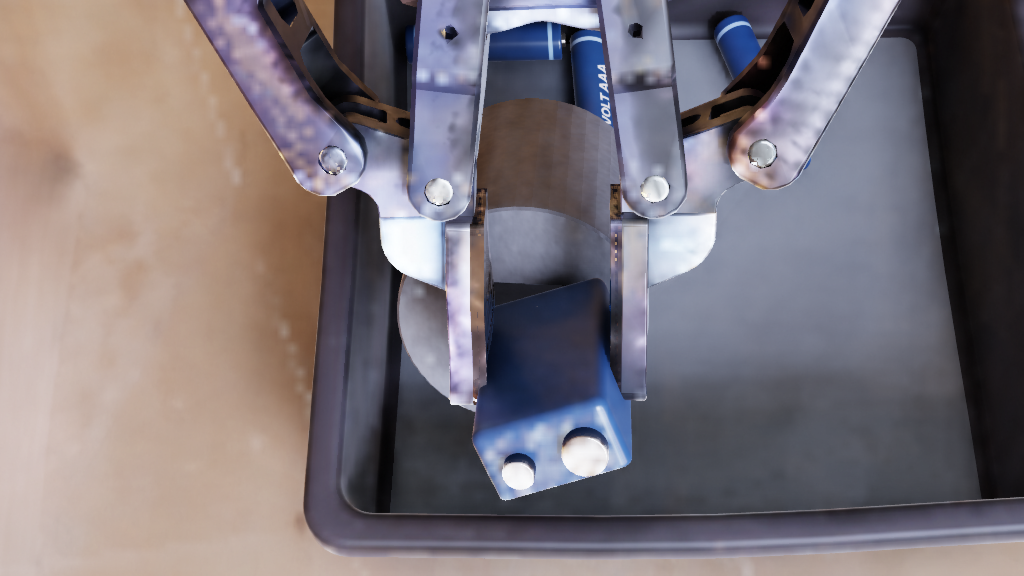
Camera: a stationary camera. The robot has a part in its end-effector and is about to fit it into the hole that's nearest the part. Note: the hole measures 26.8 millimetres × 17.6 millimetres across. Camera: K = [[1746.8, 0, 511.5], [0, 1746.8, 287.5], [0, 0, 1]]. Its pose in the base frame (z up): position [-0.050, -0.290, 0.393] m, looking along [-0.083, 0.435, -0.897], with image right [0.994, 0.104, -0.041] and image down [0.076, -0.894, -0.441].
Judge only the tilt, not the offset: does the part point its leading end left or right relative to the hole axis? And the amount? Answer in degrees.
left, 0.7°
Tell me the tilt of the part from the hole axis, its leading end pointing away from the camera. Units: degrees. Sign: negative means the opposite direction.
0.6
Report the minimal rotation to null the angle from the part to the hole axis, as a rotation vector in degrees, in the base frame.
[1, 0, -1]
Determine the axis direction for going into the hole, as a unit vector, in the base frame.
[-0.05, 0.84, -0.55]
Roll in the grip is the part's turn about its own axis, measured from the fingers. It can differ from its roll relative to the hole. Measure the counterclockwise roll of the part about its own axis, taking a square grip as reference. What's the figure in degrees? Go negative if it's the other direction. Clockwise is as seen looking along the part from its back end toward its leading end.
18.2
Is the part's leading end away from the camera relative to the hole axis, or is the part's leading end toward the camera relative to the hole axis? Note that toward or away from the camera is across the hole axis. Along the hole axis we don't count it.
toward
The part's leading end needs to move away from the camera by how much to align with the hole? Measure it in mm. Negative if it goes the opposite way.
3.3
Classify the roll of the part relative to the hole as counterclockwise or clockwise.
counterclockwise
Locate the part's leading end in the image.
(559, 321)
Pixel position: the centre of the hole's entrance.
(522, 319)
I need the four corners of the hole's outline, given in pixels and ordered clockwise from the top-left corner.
(457, 280), (587, 284), (585, 357), (458, 353)
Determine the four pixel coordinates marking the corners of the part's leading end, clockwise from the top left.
(488, 304), (604, 271), (629, 337), (515, 369)
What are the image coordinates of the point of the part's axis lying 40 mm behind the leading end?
(553, 434)
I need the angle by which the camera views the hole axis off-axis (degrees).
31.8°
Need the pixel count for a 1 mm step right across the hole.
4.9
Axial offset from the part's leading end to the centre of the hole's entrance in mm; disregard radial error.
4.5 mm
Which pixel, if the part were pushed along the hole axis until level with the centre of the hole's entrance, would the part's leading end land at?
(560, 309)
